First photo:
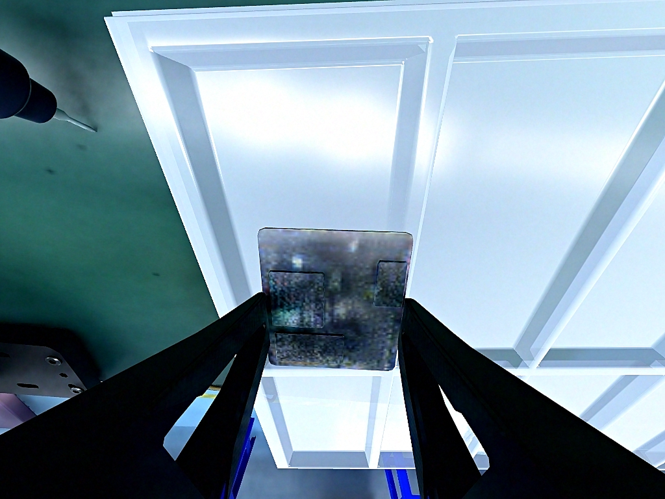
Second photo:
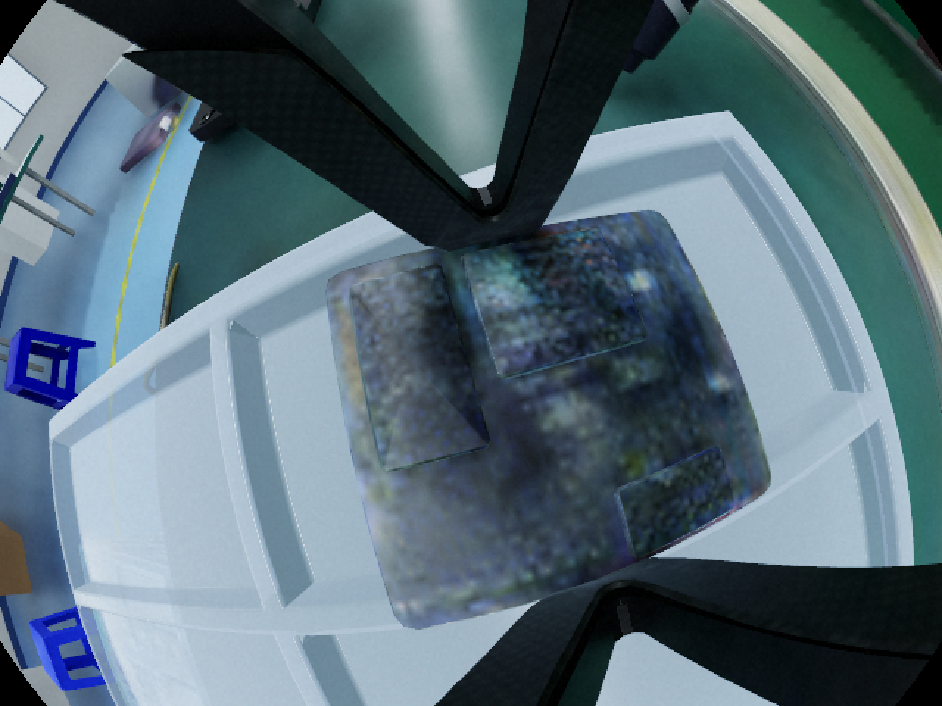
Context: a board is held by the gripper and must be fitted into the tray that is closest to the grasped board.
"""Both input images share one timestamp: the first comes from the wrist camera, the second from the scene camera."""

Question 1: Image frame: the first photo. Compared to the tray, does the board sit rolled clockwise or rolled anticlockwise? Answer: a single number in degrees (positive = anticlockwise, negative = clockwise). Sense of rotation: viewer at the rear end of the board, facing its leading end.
-3
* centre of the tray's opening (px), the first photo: [310, 268]
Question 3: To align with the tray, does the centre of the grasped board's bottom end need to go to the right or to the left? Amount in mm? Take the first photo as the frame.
left, 11.7 mm
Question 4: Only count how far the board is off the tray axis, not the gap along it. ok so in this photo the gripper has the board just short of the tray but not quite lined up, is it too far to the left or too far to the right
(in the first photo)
too far to the right
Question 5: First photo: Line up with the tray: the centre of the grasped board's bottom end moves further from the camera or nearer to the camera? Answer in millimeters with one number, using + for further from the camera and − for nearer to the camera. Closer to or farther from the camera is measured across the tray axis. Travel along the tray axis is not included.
-0.6
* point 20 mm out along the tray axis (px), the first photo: [305, 296]
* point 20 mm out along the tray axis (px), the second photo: [549, 324]
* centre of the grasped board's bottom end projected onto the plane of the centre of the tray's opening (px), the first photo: [333, 271]
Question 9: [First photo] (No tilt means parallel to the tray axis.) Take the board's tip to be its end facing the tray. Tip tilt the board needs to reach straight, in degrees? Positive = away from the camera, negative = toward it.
-11°
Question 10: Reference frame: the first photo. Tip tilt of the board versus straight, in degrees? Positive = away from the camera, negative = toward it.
+11°
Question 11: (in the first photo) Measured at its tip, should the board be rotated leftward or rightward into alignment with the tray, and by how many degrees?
Leftward, 3°
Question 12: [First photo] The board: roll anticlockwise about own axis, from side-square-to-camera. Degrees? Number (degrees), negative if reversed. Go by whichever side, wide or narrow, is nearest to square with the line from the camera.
2
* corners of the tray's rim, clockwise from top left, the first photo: [151, 50], [431, 39], [383, 370], [256, 370]
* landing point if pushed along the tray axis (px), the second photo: [557, 405]
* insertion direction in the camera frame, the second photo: [0.17, 0.24, 0.96]
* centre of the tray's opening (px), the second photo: [547, 353]
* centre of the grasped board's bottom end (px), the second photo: [564, 389]
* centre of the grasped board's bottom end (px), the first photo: [332, 305]
